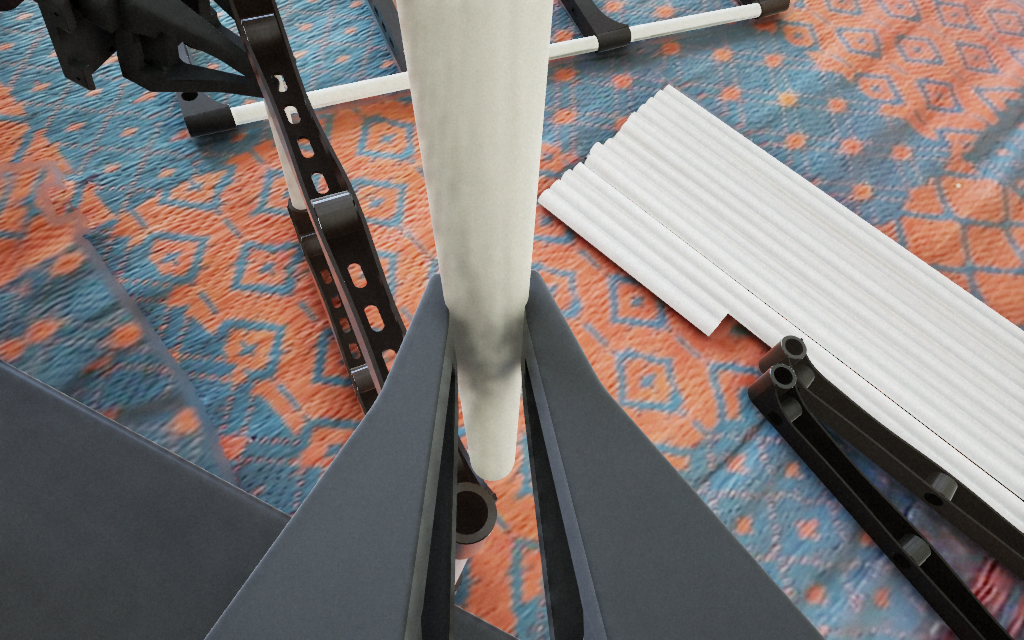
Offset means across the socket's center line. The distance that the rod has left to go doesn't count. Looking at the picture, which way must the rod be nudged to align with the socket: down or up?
Down
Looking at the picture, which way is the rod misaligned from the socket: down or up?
Up
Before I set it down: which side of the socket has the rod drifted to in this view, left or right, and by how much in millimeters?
Right, 6.1 millimeters
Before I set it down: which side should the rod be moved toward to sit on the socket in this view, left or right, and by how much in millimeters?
Left, 6.1 millimeters
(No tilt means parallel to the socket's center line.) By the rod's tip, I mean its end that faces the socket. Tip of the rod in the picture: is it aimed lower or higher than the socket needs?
higher
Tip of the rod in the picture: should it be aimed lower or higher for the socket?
lower
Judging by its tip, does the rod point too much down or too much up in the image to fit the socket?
up
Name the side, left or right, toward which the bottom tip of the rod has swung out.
right
